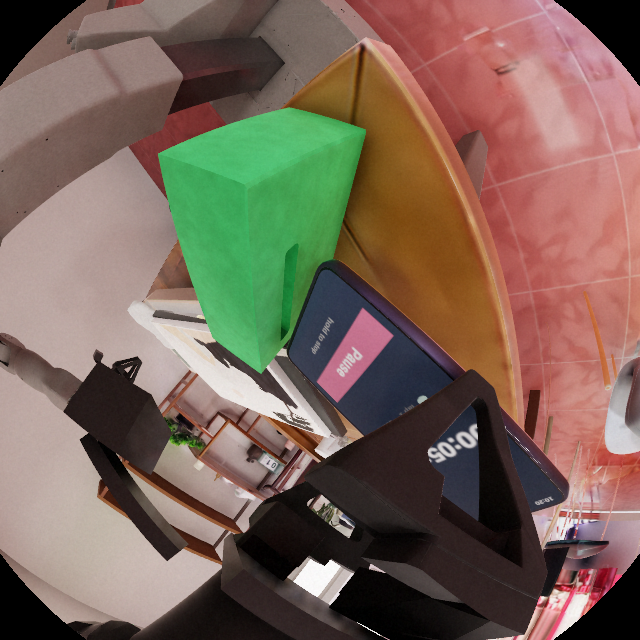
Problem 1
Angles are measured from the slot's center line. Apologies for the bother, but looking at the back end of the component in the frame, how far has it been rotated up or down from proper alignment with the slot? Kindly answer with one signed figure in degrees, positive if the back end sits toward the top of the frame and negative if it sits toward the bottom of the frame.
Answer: -12°
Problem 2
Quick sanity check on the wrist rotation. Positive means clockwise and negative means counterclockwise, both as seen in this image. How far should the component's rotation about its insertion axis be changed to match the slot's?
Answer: -13°
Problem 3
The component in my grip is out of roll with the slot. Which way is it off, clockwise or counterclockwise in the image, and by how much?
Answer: Clockwise, by 13°.
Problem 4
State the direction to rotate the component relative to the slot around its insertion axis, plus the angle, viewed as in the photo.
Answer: counterclockwise, 13°
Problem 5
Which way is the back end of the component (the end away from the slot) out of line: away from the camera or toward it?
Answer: Toward it
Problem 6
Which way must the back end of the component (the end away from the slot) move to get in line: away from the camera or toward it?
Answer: Away from the camera
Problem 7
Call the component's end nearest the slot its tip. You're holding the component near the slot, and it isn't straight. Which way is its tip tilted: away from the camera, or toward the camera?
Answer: away
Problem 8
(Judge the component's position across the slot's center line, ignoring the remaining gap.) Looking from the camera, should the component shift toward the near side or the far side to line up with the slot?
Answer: Near side
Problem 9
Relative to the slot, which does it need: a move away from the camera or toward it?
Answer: toward
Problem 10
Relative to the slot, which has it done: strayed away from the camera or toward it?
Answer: away
